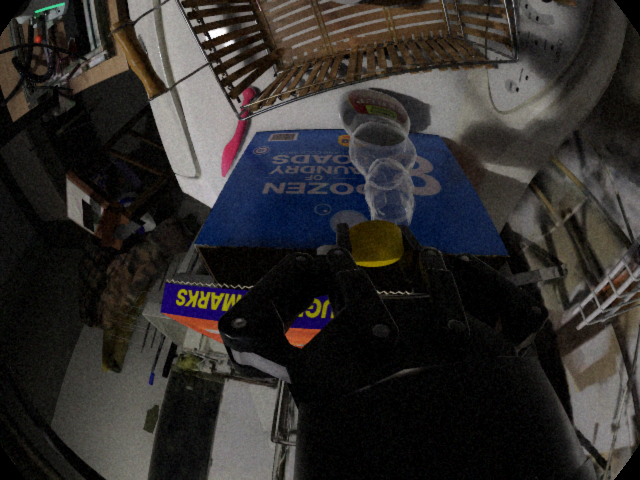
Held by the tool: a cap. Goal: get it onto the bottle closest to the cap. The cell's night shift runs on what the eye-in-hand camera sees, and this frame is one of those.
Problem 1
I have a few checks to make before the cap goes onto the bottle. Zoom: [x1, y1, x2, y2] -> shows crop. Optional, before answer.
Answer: [280, 140, 440, 300]
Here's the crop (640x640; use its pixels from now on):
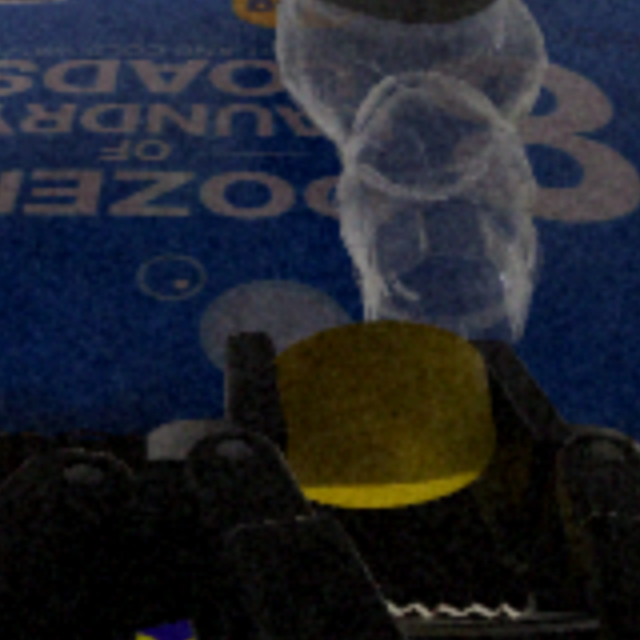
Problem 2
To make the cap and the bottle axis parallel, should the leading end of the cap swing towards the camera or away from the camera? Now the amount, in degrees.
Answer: 14 degrees away
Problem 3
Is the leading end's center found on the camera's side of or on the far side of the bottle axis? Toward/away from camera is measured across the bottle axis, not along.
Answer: camera's side
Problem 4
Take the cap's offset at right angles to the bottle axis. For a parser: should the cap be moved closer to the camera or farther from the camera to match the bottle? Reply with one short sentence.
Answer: It should be moved farther from the camera.
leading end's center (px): (375, 378)
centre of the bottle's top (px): (449, 314)
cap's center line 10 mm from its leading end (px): (380, 434)
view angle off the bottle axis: 43 degrees
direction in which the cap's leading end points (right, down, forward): [0.01, -0.87, 0.49]
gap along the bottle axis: 19.3 mm
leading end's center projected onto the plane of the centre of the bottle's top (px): (368, 296)
